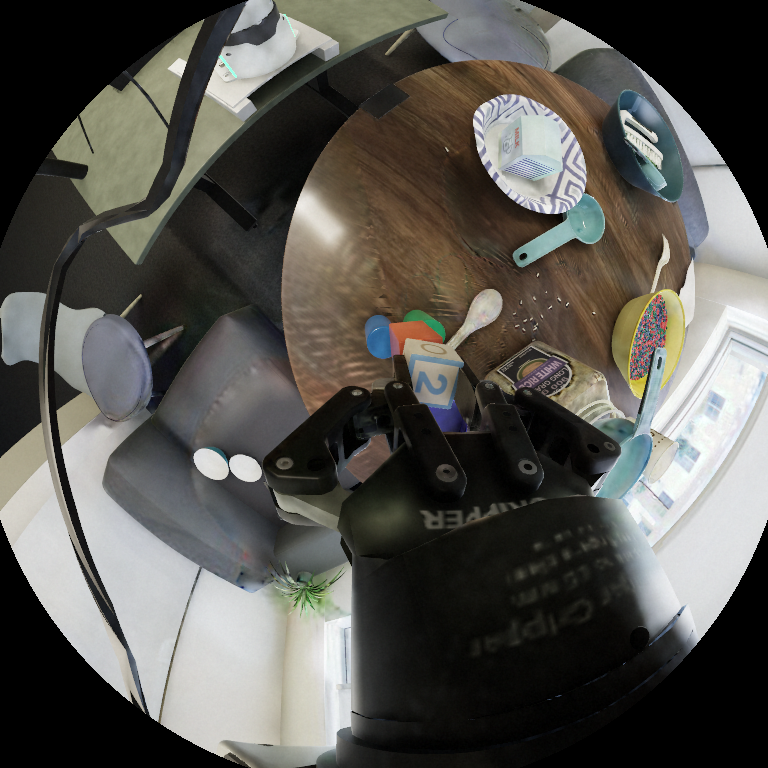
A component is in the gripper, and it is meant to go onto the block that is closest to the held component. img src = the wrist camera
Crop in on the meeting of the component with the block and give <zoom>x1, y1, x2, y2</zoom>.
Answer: <zoom>360, 290, 460, 390</zoom>
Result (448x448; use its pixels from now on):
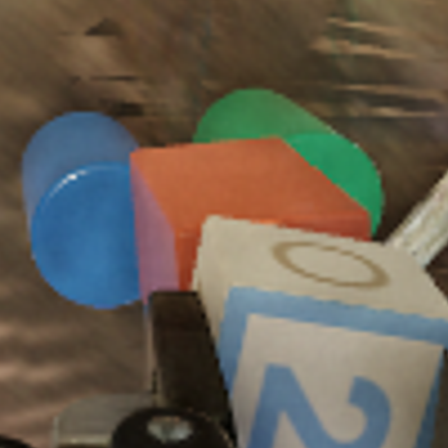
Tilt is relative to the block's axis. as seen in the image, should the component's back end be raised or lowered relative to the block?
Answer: it should be raised.
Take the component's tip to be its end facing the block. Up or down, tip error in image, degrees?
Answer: Up 2°
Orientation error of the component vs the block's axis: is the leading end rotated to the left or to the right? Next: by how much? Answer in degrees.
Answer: Right, 4°
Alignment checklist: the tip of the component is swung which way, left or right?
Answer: right
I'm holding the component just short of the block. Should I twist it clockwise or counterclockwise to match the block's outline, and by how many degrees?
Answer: Counterclockwise, 14 degrees.
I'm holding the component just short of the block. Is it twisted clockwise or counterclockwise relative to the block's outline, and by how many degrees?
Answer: Clockwise, 14 degrees.
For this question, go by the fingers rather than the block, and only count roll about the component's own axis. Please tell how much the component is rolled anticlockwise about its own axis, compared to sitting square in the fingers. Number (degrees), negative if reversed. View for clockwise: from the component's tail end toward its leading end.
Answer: -8
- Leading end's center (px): (287, 328)
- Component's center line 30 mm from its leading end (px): (324, 418)
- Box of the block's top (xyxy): [174, 209, 374, 417]
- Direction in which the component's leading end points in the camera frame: [-0.02, -0.43, 0.90]
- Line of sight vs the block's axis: 23°
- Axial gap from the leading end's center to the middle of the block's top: 5 mm
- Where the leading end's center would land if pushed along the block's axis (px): (279, 316)
